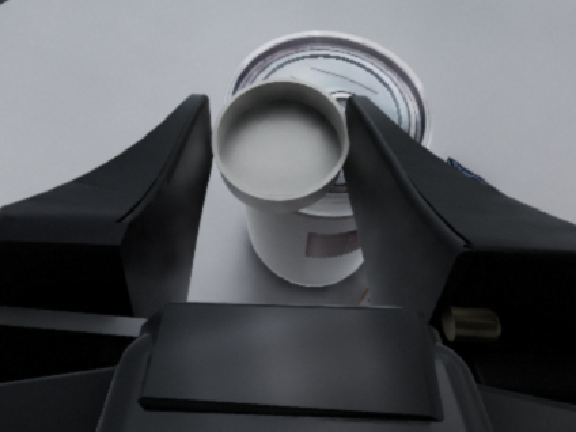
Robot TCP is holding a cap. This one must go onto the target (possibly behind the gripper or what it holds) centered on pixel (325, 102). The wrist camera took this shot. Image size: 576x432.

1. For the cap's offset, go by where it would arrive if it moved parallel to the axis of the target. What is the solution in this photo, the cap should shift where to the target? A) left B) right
B
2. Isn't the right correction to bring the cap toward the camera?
No
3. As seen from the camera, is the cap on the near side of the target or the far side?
near
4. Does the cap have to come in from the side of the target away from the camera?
No
